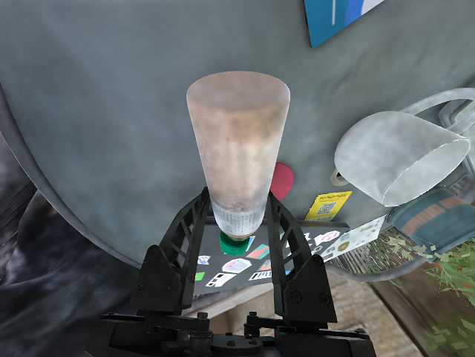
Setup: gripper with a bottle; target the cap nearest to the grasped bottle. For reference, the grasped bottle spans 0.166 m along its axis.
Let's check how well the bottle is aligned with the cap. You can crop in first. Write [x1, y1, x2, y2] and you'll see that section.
[140, 80, 320, 260]
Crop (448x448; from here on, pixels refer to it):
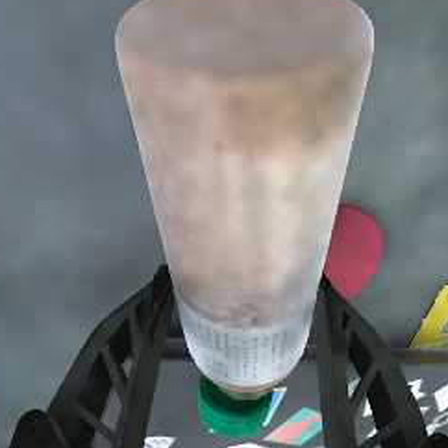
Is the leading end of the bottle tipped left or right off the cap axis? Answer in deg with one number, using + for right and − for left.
4
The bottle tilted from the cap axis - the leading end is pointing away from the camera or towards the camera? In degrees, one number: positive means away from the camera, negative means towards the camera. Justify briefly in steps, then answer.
If it were straight, the bottle would be seen about 44° from end-on
It's seen about 24° from end-on
Its rear end leans 44 - 24 = 20° towards the camera, so its leading end points away from the camera
Answer: 20
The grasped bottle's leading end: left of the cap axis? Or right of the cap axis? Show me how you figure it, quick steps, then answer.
Leading end at [246, 366], cap at [236, 385]
Gap along the axis ≈ 19.6 mm
Pushed straight in, it lands at [242, 392]
Its miss has a component of 6.9 px right
Scale that way ≈ 1.86 px/mm
Offset = 6.9 / 1.86 = 3.7 mm
Answer: right
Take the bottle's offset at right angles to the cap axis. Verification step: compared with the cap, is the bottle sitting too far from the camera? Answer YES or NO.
NO
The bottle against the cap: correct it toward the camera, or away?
away
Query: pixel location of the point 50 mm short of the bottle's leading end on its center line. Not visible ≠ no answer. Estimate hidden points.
[245, 315]
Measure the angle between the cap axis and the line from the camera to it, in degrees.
41 deg
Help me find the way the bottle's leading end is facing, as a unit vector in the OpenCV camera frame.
[0.01, 0.65, 0.76]
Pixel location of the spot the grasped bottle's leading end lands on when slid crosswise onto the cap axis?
[240, 359]
